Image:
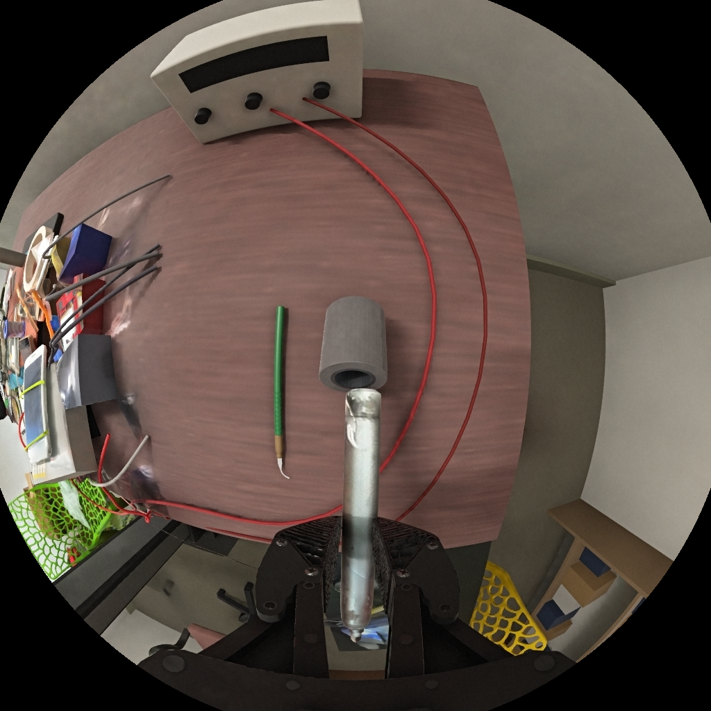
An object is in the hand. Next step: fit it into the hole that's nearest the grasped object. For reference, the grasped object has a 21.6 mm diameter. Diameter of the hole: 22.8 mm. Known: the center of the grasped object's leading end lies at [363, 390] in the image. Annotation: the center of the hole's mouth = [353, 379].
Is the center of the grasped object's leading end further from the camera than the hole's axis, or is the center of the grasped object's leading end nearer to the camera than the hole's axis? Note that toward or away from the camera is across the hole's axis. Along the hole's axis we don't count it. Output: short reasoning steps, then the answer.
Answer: Leading end at [363, 390], hole at [353, 379]
Gap along the axis ≈ 4.2 mm
Pushed straight in, it lands at [363, 384]
Its miss has a component of 4.4 px further from the camera
Scale that way ≈ 0.72 px/mm
Offset = 4.4 / 0.72 = 6.1 mm
=> Further
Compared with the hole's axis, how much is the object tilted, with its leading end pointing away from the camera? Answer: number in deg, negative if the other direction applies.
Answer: -17
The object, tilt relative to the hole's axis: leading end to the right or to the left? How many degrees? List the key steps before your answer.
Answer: Leading end at [363, 390]
50 mm back along its center line: [361, 471]
If it were straight, that would be at [362, 472]
The difference has a component of 0.2 px to the left
At about 1.74 px/mm, that's 0.2 / 1.74 = 0.1 mm
Its tail end leans asin(0.1 / 50) = 0° that way
=> 0 degrees
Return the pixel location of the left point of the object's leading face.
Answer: [347, 389]
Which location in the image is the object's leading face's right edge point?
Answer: [379, 390]
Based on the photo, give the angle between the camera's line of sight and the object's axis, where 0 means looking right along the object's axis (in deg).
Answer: 82 degrees
